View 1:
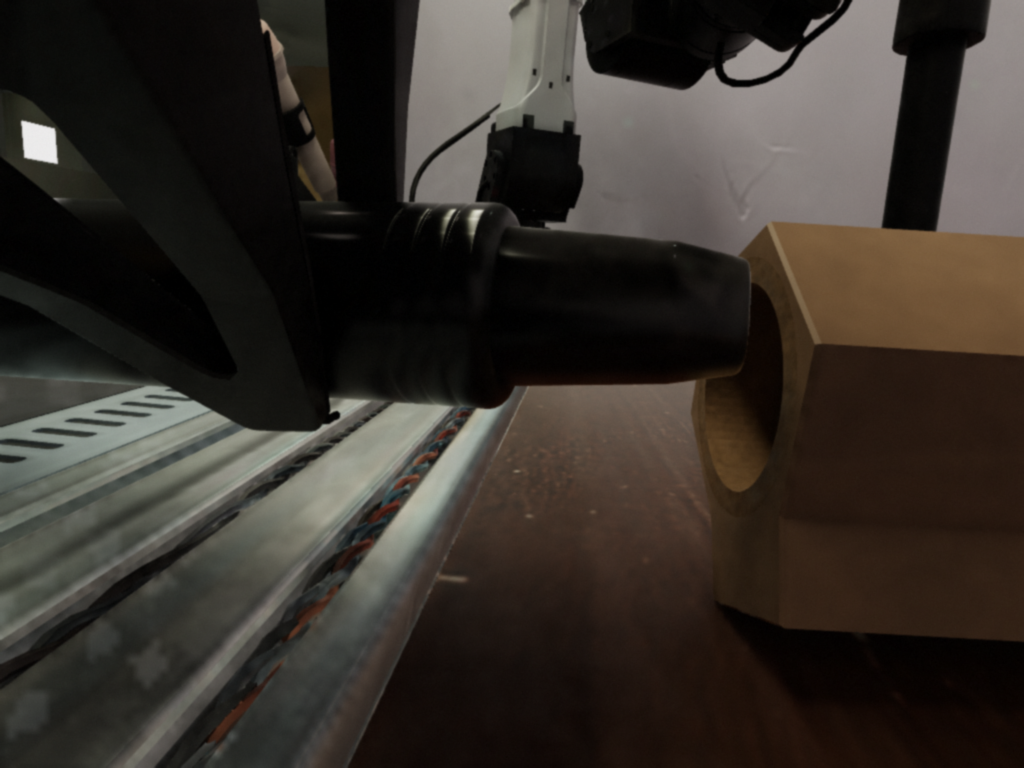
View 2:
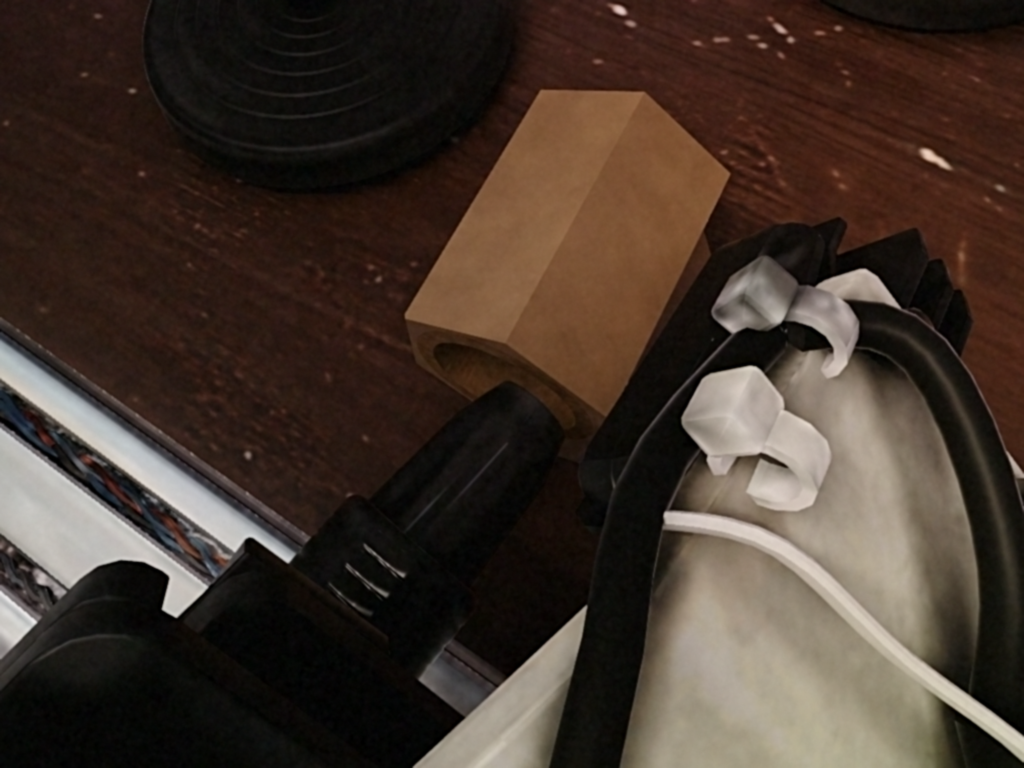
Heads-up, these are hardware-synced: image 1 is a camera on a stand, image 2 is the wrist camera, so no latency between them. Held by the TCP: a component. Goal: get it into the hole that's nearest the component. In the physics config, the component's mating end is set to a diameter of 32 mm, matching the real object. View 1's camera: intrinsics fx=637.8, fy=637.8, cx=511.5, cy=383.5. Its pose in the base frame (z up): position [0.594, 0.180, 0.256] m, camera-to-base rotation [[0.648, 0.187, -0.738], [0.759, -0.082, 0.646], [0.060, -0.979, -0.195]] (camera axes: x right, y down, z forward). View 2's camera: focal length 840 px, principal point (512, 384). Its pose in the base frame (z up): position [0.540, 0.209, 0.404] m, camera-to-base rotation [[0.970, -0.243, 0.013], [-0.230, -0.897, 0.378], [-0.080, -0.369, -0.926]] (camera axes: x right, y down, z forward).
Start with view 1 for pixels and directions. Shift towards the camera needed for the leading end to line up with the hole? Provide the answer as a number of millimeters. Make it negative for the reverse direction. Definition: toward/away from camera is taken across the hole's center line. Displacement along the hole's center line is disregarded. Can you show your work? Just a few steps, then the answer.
View 1: leading end at (744, 317), hole at (737, 386)
View 2: leading end at (537, 407), hole at (503, 388)
Let g be the gap along the axis, d the offset away from view 1's camera, and s the offset downward in view 1
s ≈ -10.7 mm
In view 1 it looks -0.2 mm out along the axis: 0.94 g + 0.34 d + 0.02 s = -0.2
In view 2 it looks 7.6 mm across the axis (right is positive): -0.93 d + 0.38 s = 7.6
Solving: g = 4.6 mm, d = -12.5 mm
Final answer: -12.5
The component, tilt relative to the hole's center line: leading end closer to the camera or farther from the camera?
Closer
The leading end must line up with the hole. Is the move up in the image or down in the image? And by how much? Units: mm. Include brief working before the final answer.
Leading end at (744, 317), hole at (737, 386)
Gap along the axis ≈ 4.5 mm
Pushed straight in, it lands at (775, 319)
Its miss has a component of 69.1 px up in the image
Scale that way ≈ 6.46 px/mm
Offset = 69.1 / 6.46 = 10.7 mm
Final answer: 10.7 mm down
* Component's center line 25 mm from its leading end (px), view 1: (572, 311)
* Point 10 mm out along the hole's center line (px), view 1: (677, 383)
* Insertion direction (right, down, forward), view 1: [1.00, 0.06, 0.01]
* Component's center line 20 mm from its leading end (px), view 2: (470, 484)
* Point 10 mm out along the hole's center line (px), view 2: (481, 427)
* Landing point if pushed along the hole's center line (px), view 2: (547, 387)
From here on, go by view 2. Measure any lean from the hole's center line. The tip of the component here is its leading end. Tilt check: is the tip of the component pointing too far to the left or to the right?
right
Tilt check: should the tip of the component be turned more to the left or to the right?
left
